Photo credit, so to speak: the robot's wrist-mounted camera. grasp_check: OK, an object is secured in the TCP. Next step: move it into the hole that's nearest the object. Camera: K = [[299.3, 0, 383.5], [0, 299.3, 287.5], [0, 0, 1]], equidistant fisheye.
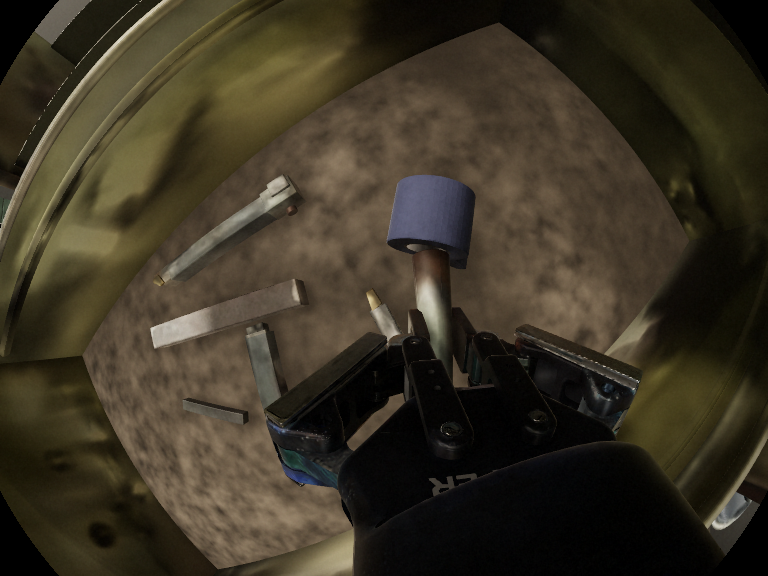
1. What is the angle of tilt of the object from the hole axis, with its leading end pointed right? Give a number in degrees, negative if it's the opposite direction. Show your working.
Leading end at [430, 257]
50 mm back along its center line: [436, 341]
If it were straight, that would be at [415, 340]
The difference has a component of 19.4 px right
At about 1.76 px/mm, that's 19.4 / 1.76 = 11.0 mm
Its tail end leans asin(11.0 / 50) = 13° that way, so its leading end points left
So: -13
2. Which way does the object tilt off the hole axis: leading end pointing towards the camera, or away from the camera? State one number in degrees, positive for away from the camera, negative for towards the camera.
14
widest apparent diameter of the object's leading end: 38 px
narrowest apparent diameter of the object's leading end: 16 px
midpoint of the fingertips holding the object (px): [433, 323]
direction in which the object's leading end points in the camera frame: [-0.02, -0.95, 0.32]
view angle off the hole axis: 78 degrees
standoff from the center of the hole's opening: 4.5 mm
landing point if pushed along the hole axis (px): [431, 249]
